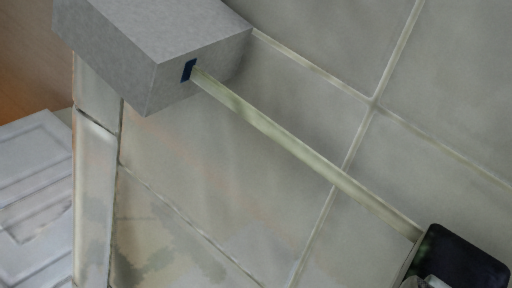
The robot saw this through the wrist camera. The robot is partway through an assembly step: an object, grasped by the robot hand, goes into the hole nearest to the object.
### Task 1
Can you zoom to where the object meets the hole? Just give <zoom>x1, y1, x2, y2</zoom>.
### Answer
<zoom>140, 20, 240, 120</zoom>
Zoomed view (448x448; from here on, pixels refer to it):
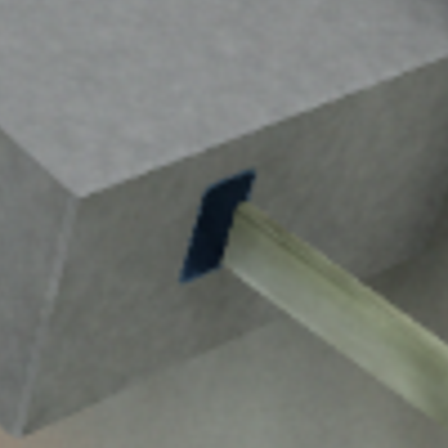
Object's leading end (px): x=234, y=233
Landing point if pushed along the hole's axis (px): x=221, y=220
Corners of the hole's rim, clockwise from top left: x=206, y=189, x=256, y=169, x=227, y=262, x=179, y=283
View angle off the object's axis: 62.0°
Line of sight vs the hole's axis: 62.2°
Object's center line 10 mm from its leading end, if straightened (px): x=331, y=319
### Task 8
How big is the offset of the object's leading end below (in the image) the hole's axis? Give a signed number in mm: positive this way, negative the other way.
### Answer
-0.5
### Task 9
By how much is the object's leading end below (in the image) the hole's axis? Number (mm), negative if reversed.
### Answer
-0.5
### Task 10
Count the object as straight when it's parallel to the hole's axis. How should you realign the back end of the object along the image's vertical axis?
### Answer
Tilt it down
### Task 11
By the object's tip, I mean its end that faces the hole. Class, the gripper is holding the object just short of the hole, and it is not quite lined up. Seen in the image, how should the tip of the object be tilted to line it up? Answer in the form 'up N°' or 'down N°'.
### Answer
up 5.0°
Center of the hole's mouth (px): x=217, y=226
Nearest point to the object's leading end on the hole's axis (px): x=231, y=238
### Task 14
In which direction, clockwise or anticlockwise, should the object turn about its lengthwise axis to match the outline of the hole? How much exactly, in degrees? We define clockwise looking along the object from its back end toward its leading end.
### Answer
Unclear from this view: somewhere between 9.0° clockwise and 20.0° anticlockwise. I'd look again from closer, or from another side.
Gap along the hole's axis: 1.4 mm
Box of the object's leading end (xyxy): [220, 200, 249, 265]
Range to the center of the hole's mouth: 17.5 cm
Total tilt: 5.1°
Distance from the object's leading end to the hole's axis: 0.5 mm
